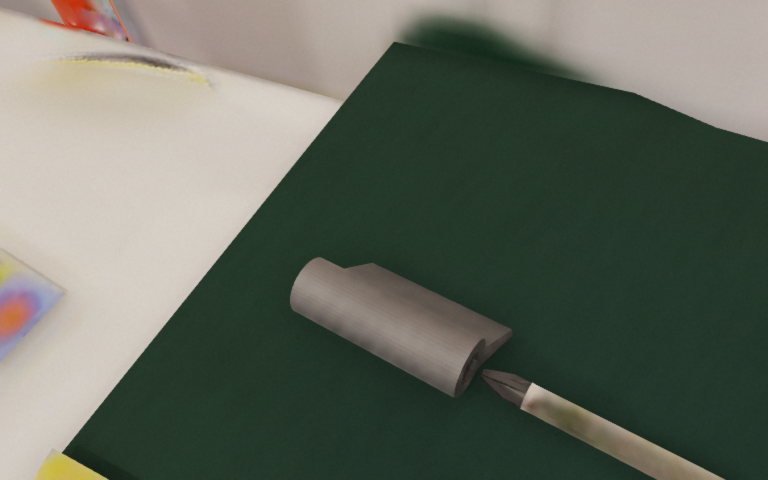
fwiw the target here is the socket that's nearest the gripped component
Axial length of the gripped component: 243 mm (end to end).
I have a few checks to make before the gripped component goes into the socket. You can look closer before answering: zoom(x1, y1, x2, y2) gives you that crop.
zoom(420, 270, 630, 480)
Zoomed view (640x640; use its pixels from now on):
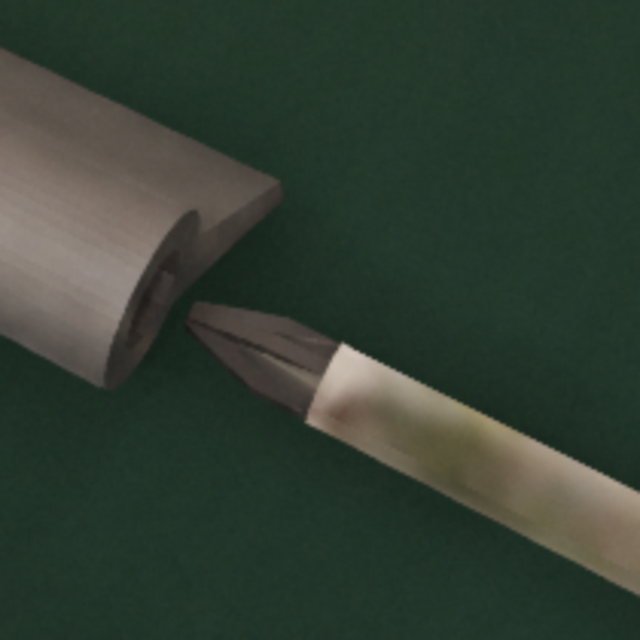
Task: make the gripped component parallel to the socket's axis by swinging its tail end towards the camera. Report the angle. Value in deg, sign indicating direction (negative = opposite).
1
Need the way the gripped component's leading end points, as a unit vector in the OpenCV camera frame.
[-0.85, -0.38, 0.37]
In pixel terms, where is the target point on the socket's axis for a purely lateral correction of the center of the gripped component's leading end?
[192, 320]
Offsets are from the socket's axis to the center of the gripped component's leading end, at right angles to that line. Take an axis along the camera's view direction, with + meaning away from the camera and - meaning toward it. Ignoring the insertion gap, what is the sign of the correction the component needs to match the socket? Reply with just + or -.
+
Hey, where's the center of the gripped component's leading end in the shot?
[190, 315]
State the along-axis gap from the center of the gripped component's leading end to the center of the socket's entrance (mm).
3
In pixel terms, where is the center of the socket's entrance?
[153, 299]
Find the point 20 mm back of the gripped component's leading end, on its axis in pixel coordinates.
[468, 453]
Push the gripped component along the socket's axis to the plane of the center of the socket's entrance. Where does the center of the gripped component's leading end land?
[150, 294]
